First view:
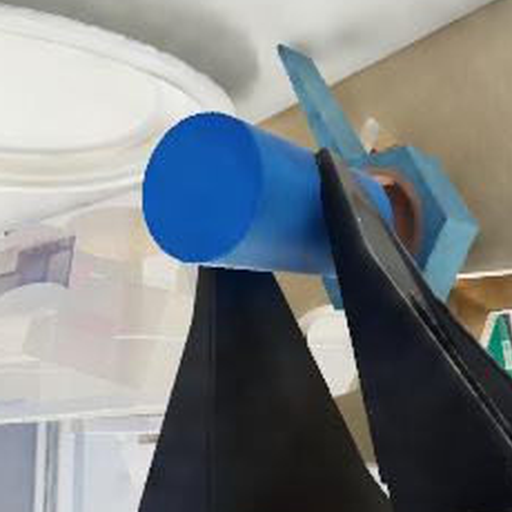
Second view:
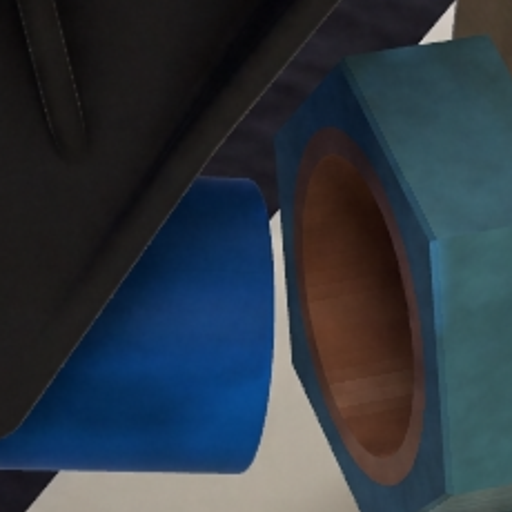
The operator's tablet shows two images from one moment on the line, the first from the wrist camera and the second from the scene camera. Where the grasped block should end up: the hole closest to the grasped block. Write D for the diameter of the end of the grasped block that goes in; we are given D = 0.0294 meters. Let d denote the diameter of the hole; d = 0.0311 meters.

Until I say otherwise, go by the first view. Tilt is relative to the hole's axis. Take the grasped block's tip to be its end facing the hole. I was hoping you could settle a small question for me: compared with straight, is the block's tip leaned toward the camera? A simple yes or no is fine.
No
